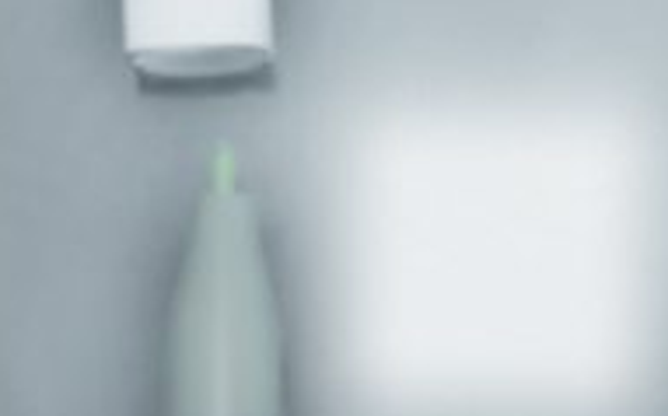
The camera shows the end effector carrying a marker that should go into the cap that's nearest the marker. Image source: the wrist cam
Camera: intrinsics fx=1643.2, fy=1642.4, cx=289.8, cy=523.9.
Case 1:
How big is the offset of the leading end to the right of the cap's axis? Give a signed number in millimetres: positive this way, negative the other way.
2.1

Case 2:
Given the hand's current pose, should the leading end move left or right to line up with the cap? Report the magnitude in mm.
Left, 2.1 mm

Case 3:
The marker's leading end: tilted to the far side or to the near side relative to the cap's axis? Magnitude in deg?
0 degrees

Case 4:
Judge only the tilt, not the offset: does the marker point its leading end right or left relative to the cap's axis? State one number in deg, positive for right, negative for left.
2

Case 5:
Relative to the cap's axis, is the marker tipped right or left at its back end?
Left

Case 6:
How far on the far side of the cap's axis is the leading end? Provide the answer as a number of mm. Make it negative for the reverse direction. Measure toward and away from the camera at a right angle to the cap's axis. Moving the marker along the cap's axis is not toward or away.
-0.3
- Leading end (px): (223, 138)
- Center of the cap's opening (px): (200, 63)
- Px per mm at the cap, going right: 9.8
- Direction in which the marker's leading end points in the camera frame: [0.00, -1.00, -0.05]
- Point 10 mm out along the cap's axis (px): (203, 162)

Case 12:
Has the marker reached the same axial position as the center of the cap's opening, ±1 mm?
No
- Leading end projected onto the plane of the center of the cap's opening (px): (221, 62)
